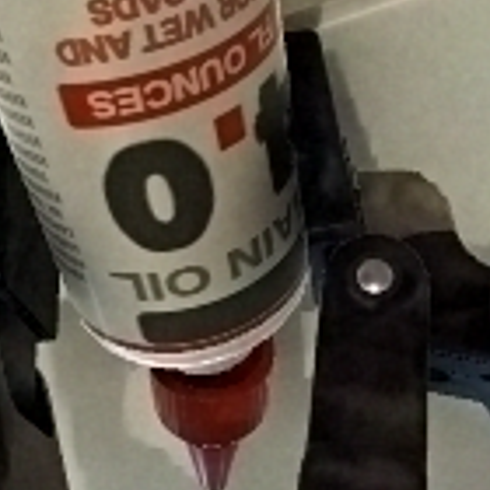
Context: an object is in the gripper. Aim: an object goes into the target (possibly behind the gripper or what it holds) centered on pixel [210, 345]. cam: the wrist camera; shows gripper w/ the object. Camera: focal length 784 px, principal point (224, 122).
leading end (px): (209, 332)
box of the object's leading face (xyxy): [158, 294, 259, 375]
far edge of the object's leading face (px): (208, 294)
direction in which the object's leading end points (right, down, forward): [0.16, 0.81, 0.56]
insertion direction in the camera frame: [0.01, 0.84, 0.54]
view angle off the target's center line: 41°
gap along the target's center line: 3.4 mm
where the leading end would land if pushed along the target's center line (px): (209, 345)
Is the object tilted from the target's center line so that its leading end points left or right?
right
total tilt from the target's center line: 9°
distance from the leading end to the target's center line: 0.3 mm
